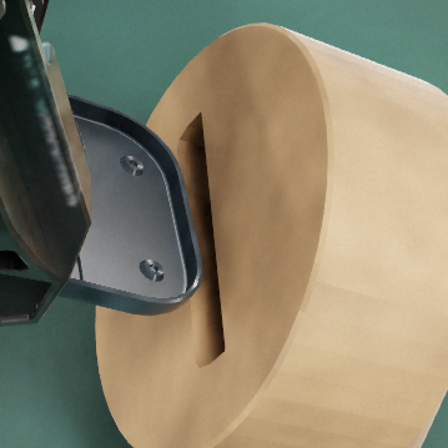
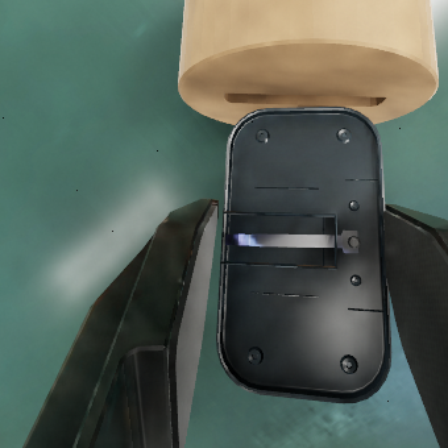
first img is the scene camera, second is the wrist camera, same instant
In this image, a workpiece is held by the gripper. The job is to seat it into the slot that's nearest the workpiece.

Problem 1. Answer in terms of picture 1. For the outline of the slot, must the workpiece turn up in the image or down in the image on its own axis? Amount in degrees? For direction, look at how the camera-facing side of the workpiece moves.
Down, 10.3 deg

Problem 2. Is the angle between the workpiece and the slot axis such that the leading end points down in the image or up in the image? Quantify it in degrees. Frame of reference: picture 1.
Down, 0.4 deg

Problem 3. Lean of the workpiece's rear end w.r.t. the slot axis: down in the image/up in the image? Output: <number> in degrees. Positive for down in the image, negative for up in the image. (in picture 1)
-0.4

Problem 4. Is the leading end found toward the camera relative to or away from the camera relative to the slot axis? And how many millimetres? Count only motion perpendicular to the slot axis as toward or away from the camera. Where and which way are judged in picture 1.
Toward, 1 mm
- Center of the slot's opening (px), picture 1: (199, 238)
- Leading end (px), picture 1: (185, 225)
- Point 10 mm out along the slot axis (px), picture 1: (142, 222)
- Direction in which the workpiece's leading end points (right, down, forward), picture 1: [0.80, 0.23, 0.56]
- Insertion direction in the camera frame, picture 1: [0.80, 0.22, 0.57]
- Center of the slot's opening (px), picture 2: (303, 100)
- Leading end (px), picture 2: (302, 109)
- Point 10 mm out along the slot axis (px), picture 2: (303, 134)
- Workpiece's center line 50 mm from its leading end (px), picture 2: (301, 305)
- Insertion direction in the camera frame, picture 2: [0.03, -0.97, 0.26]
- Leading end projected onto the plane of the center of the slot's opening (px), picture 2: (302, 98)
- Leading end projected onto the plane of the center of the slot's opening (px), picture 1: (204, 230)
